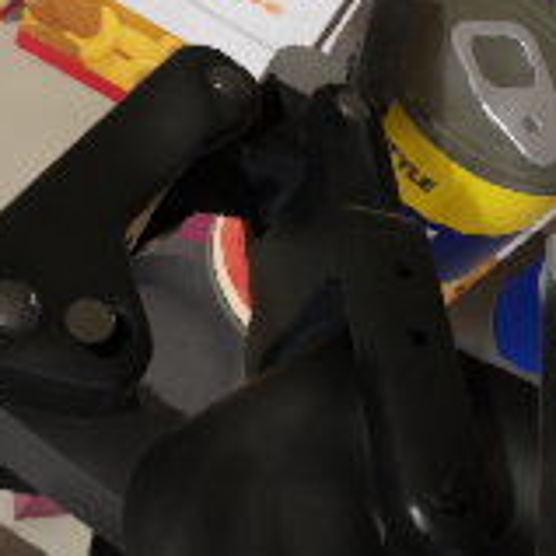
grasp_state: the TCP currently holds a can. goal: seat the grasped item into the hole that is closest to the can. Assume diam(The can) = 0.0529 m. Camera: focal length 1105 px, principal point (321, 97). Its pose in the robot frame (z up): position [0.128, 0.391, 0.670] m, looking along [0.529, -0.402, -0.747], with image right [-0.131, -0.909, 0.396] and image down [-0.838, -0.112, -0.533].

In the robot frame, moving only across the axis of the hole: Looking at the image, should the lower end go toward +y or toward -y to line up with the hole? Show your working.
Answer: Move to the right ≈ -14.1 mm, along [-0.14, -0.99, 0.00]
Move toward the bottom of the picture ≈ -6.3 mm, along [-0.99, 0.14, 0.00]
y: -14.1 × -0.99 + -6.3 × 0.14 = 13.1 mm
Answer: +y

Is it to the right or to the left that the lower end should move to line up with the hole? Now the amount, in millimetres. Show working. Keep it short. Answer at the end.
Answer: Lower end at (308, 266), hole at (172, 337)
Gap along the axis ≈ 69.1 mm
Pushed straight in, it lands at (217, 366)
Its miss has a component of 46.8 px to the right
Scale that way ≈ 3.31 px/mm
Offset = 46.8 / 3.31 = 14.1 mm
Answer: 14.1 mm left

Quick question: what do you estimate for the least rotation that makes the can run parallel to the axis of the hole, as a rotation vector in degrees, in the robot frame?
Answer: [-1, 0, 0]

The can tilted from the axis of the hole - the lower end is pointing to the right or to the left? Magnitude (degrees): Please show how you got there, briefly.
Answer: Lower end at (308, 266)
50 mm back along its center line: (403, 169)
If it were straight, that would be at (400, 167)
The difference has a component of 3.6 px to the right
At about 4.34 px/mm, that's 3.6 / 4.34 = 0.8 mm
Its top leans asin(0.8 / 50) = 1° that way, so its lower end points to the left
Answer: 1° left

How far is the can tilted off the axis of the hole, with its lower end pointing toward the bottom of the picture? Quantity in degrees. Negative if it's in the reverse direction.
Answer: 0

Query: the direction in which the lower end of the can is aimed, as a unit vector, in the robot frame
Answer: [0.01, 0.02, -1.00]

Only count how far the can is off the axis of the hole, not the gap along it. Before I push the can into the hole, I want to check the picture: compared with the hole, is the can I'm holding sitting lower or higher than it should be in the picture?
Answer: lower

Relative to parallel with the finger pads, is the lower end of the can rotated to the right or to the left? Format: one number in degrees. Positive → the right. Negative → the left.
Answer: 0

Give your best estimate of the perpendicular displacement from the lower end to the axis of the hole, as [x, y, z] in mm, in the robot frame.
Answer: [8.3, 13.1, 0.0]

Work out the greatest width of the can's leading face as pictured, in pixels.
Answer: 217

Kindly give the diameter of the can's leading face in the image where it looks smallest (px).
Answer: 178

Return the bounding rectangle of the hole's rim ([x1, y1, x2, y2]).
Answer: [80, 253, 259, 429]

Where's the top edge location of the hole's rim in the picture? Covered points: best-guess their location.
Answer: (179, 254)

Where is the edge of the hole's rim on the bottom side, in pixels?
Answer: (164, 429)

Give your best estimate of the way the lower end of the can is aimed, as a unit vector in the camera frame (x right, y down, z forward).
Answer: [-0.41, 0.53, 0.74]

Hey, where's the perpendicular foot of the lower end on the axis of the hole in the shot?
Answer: (255, 233)
